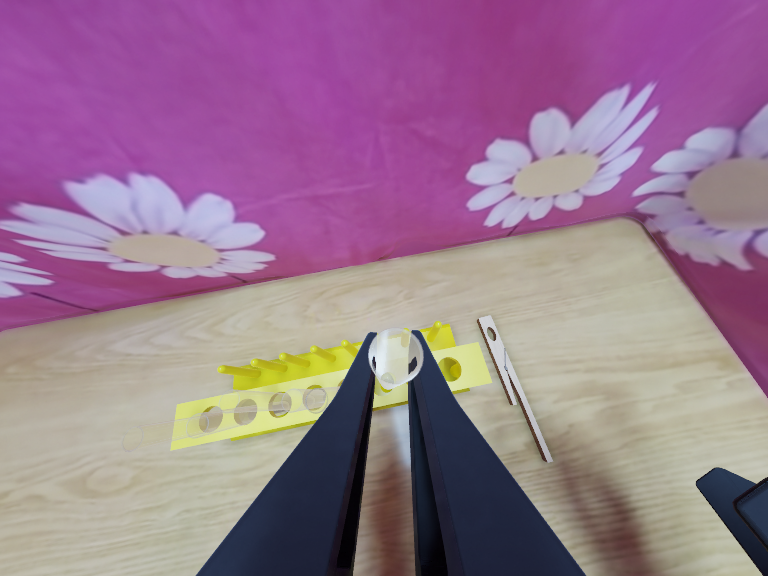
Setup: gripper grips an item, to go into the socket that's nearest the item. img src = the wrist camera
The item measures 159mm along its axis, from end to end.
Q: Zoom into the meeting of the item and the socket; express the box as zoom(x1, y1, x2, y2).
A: zoom(340, 330, 440, 430)
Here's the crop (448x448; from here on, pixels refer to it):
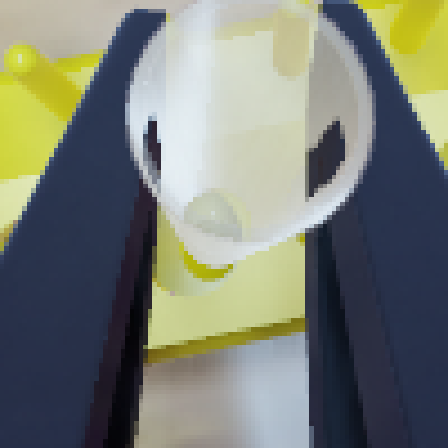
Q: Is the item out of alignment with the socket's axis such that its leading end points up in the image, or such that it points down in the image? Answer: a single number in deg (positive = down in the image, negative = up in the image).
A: 0
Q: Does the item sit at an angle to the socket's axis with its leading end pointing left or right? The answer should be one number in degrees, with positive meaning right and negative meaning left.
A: -3
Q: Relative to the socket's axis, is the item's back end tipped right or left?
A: Right
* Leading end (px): [215, 228]
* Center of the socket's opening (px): [189, 238]
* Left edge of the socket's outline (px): [135, 238]
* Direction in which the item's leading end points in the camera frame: [0.00, 0.39, 0.92]
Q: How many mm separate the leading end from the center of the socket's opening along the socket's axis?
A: Can't tell exactly from nearly end-on: about 19 to 44 mm. A side view would help.
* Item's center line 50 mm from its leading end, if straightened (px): [199, 212]
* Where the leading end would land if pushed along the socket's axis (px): [221, 234]
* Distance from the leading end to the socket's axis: 7 mm
